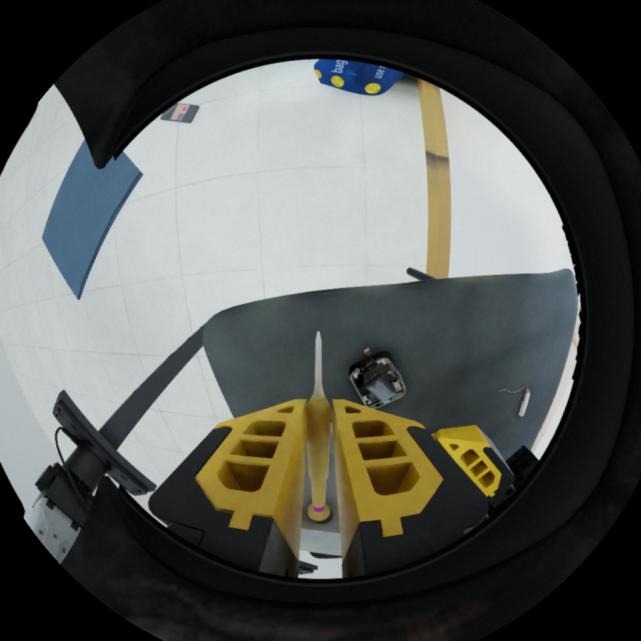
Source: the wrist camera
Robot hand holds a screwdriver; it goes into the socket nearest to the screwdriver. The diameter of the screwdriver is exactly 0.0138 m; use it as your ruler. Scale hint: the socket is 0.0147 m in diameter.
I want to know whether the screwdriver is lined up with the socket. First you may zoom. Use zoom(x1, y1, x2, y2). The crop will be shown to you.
zoom(270, 450, 370, 550)
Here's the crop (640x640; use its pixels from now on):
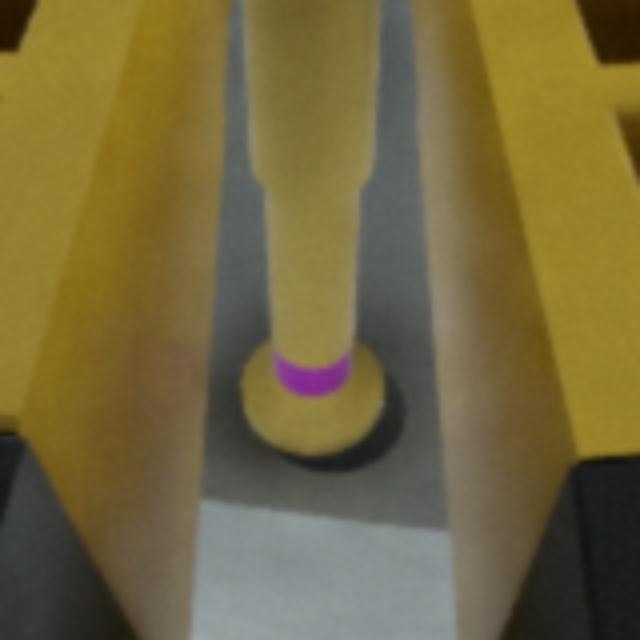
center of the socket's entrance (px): (332, 412)
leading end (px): (313, 400)
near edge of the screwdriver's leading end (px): (314, 459)
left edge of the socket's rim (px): (258, 413)
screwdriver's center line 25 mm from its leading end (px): (312, 293)
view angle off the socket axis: 25°
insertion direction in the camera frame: [0.01, 0.94, 0.34]
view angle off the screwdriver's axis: 24°
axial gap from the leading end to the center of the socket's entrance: 0.0029 m
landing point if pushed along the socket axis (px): (313, 411)
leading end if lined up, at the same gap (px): (332, 401)

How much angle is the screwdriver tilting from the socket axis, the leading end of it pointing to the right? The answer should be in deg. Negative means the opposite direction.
-1

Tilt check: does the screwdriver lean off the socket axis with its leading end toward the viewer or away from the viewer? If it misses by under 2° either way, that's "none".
none
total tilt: 1°
